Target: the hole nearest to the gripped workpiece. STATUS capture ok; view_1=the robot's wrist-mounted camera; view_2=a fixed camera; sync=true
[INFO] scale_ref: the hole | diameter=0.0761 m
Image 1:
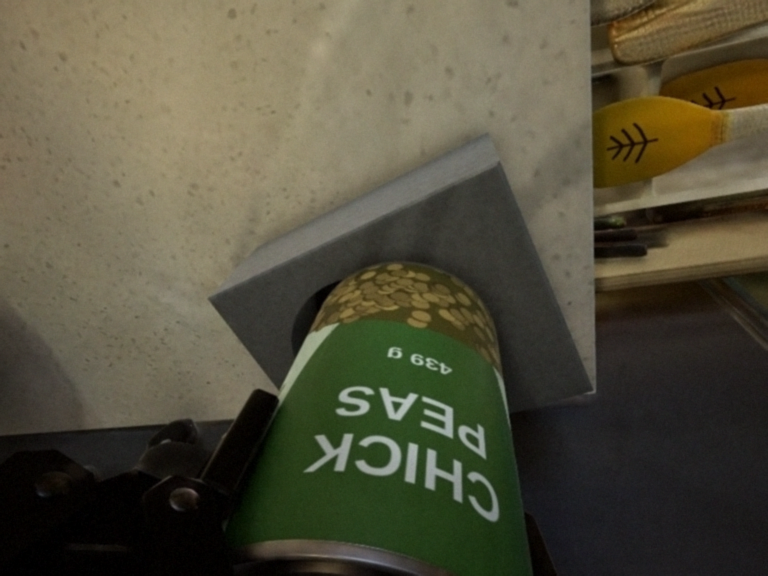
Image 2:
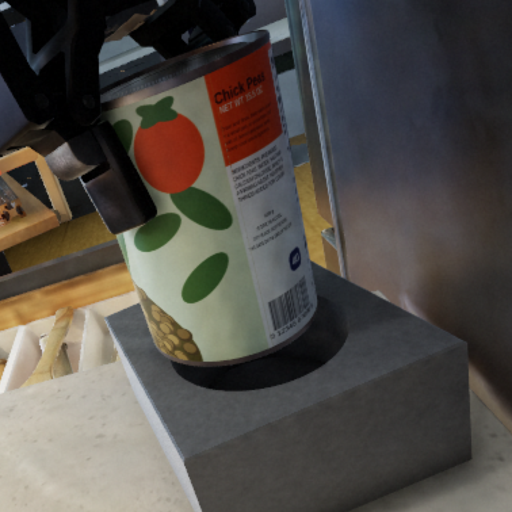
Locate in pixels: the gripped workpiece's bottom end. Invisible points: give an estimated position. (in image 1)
(404, 341)
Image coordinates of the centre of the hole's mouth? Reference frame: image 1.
(375, 353)
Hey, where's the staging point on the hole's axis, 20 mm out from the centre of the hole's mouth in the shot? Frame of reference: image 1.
(367, 384)
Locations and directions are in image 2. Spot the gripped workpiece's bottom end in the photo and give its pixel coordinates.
(231, 318)
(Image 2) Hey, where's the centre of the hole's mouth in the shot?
(253, 336)
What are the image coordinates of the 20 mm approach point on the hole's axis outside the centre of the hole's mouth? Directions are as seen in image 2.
(243, 297)
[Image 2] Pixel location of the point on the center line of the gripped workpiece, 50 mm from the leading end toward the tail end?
(204, 220)
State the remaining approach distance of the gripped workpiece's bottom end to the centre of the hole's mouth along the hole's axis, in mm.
2.9 mm
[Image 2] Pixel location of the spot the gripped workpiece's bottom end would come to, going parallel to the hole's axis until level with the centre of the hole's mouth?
(232, 323)
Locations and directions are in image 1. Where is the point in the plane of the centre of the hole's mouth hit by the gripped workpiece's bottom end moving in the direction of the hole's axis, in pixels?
(405, 337)
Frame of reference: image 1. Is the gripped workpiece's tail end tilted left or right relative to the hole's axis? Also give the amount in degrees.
0 degrees
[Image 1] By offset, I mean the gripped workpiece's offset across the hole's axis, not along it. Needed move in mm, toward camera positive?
-11.9 mm
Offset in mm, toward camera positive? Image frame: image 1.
11.9 mm
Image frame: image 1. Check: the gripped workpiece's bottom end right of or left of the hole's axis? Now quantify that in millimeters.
Right, 11.2 mm
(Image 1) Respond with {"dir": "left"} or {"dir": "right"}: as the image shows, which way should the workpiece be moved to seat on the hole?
{"dir": "left"}
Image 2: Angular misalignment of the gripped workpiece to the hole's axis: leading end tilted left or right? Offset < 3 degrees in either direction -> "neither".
neither
